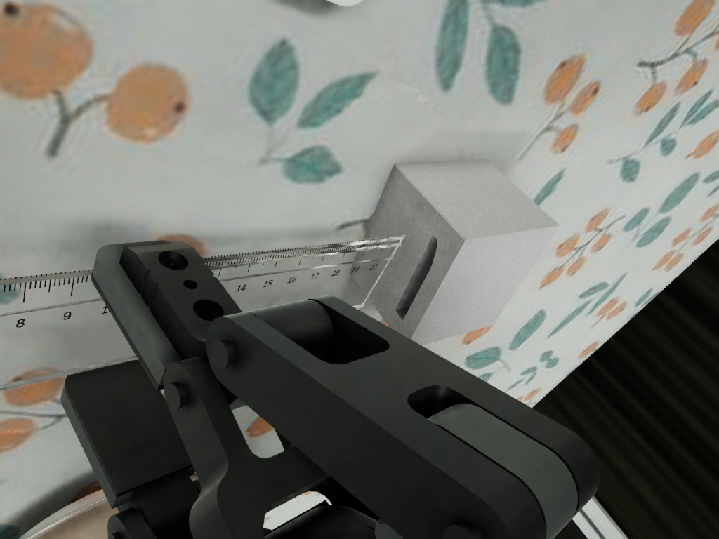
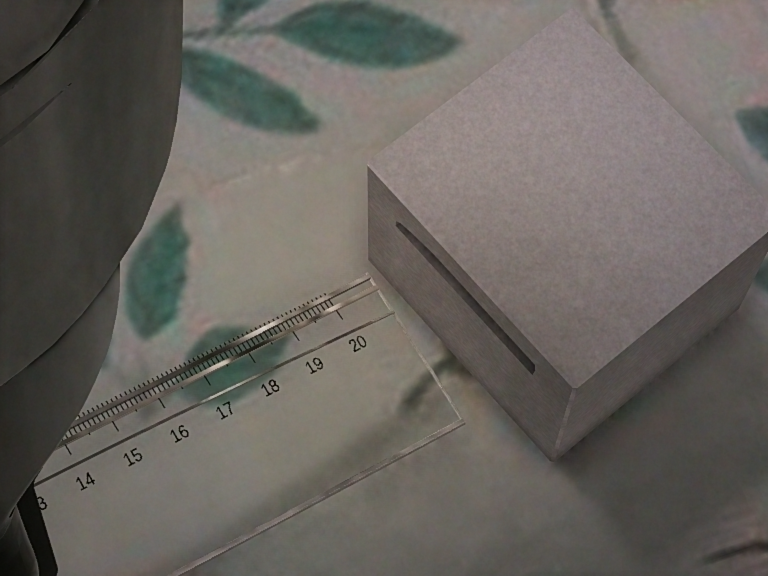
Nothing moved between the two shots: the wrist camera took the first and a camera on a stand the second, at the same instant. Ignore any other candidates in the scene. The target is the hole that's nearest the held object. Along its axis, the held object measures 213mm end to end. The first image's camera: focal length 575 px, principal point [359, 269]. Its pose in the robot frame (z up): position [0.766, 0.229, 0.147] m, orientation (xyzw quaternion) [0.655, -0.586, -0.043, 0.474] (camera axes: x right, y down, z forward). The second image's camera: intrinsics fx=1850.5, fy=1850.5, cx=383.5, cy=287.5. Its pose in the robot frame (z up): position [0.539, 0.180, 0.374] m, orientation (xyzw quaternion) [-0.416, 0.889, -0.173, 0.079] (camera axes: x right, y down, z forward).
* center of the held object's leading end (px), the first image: [383, 272]
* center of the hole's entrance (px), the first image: [417, 279]
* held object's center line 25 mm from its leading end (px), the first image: [338, 280]
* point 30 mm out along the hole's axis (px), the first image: [355, 292]
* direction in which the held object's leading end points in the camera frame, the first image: [0.68, -0.11, 0.72]
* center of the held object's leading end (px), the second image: [417, 345]
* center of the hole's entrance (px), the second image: [464, 294]
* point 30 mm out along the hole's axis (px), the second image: [346, 387]
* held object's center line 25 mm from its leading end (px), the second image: [308, 402]
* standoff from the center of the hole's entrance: 12.2 mm
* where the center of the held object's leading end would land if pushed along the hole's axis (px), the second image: [464, 309]
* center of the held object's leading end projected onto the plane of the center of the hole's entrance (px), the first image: [406, 268]
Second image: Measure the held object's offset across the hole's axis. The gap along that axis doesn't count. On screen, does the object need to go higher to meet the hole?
Yes
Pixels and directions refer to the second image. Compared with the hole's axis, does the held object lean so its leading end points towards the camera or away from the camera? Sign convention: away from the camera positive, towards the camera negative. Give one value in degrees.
5
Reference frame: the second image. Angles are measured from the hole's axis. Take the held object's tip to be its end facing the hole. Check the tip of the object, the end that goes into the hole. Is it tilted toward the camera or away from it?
Away from it
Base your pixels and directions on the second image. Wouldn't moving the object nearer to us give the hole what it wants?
Yes
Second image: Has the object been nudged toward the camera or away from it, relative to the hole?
Away from it
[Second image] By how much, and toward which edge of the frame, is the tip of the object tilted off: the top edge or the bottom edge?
10° toward the bottom edge
